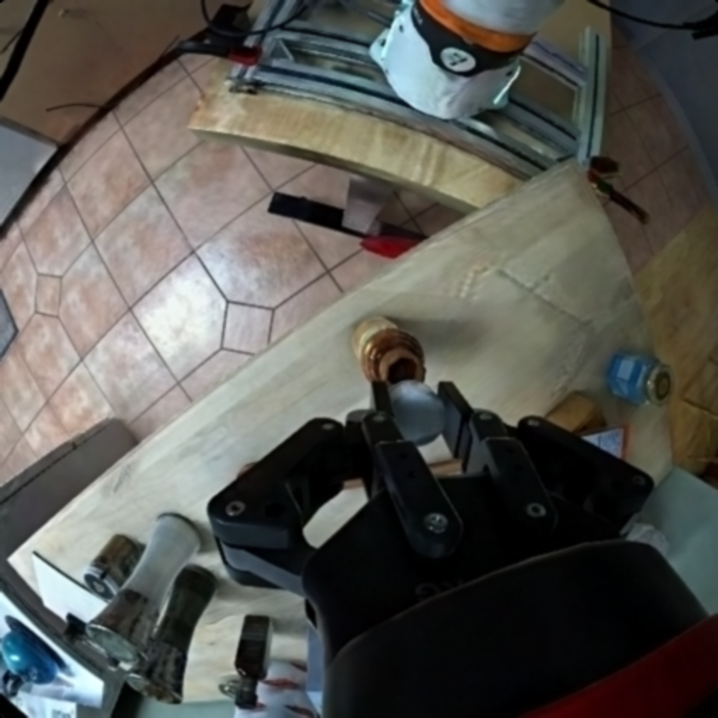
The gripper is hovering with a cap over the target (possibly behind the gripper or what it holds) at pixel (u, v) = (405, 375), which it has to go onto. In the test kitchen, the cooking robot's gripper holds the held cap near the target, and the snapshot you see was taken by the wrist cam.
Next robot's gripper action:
Tilt the cap's rear end 6° down in the image, pivoting on its leading end. Move the cap 1.7 mm right and 12.0 mm up in the image. Then push it straight on.
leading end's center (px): [409, 408]
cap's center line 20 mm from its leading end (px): [417, 419]
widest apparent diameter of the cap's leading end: 59 px
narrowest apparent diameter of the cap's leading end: 55 px
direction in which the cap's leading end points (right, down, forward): [-0.04, -0.09, 1.00]
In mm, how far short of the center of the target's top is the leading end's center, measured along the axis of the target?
Can't tell exactly from this far: about 18 to 38 mm. A closer look would settle it.
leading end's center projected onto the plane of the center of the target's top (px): [401, 396]
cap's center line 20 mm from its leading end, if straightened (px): [418, 423]
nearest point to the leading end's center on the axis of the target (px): [414, 386]
